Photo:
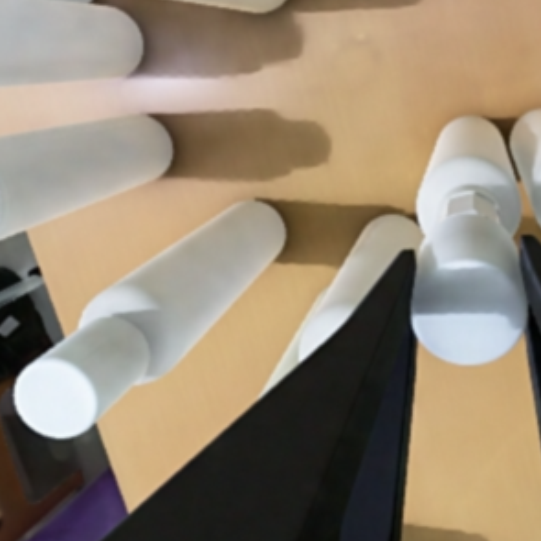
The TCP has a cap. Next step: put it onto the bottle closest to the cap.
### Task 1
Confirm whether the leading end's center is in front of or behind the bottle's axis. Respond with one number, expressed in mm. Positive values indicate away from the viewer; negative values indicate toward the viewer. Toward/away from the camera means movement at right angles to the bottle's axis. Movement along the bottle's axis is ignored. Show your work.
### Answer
Leading end at (468, 259), bottle at (468, 243)
Gap along the axis ≈ 13.7 mm
Pushed straight on, it lands at (468, 238)
Its miss has a component of 5.2 px toward the viewer
Scale that way ≈ 3.38 px/mm
Offset = 5.2 / 3.38 = 1.5 mm
So: -1.5

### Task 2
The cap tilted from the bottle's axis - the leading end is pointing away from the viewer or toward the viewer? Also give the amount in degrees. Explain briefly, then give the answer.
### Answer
If it were straight, the cap would be seen about 25° from end-on
It's seen about 30° from end-on
Its rear end leans 30 - 25 = 5° away from the viewer, so its leading end points toward the viewer
So: Toward, 5 deg

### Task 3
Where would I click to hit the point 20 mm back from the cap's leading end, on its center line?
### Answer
(469, 308)

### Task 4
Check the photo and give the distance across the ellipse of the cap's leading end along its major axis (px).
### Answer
100 px

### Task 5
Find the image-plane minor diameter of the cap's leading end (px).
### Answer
90 px

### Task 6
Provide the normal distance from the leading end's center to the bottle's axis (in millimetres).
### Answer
1.5 mm
